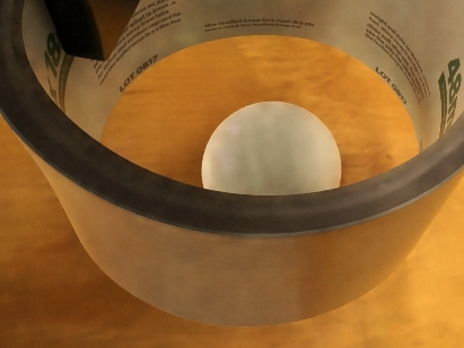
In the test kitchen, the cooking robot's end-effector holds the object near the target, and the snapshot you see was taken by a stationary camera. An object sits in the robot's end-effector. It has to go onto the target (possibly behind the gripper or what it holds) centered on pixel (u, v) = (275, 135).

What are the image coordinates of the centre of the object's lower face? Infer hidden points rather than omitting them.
(270, 146)
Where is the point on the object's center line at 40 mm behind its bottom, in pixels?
(278, 37)
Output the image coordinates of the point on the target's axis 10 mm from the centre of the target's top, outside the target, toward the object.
(277, 114)
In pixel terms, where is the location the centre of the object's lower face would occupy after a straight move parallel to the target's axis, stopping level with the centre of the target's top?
(269, 151)
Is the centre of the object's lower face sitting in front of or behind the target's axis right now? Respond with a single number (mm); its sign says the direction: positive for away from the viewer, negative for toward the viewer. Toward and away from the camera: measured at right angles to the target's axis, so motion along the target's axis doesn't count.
-5.1
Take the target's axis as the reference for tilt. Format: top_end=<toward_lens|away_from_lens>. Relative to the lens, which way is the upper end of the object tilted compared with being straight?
top_end=away_from_lens
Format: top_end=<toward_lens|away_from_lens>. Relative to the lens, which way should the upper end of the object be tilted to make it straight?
top_end=toward_lens
